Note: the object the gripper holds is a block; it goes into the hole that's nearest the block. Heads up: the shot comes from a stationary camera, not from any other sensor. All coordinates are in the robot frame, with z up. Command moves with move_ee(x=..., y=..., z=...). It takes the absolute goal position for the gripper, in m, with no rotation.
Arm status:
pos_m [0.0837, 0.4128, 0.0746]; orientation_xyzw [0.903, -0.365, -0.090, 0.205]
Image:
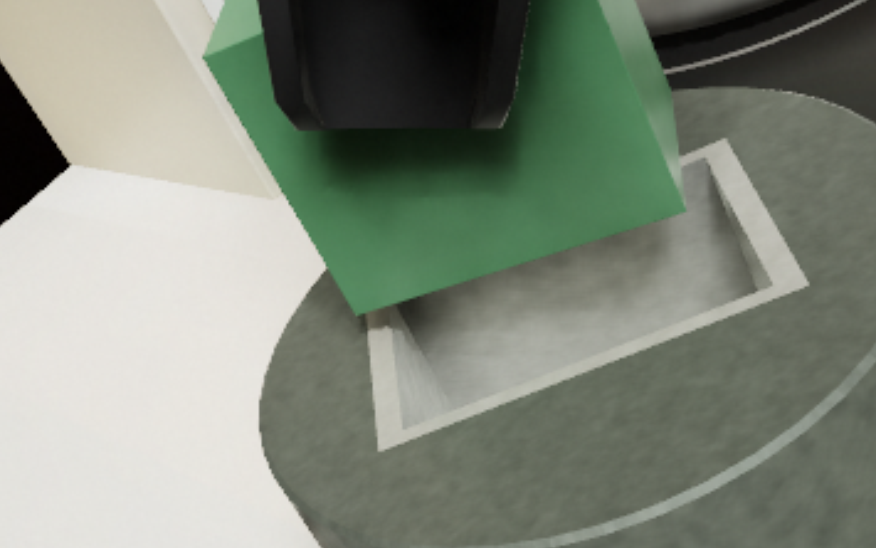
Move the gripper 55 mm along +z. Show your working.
Now at [0.0837, 0.4128, 0.0746]
Move by [0.0000, 0.0000, 0.0550]
x: 0.0837 + 0.0000 = 0.0837
y: 0.4128 + 0.0000 = 0.4128
z: 0.0746 + 0.0550 = 0.1296
Final answer: move_ee(x=0.0837, y=0.4128, z=0.1296)
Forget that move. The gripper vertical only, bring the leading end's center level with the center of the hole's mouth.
move_ee(x=0.0837, y=0.4128, z=0.0703)
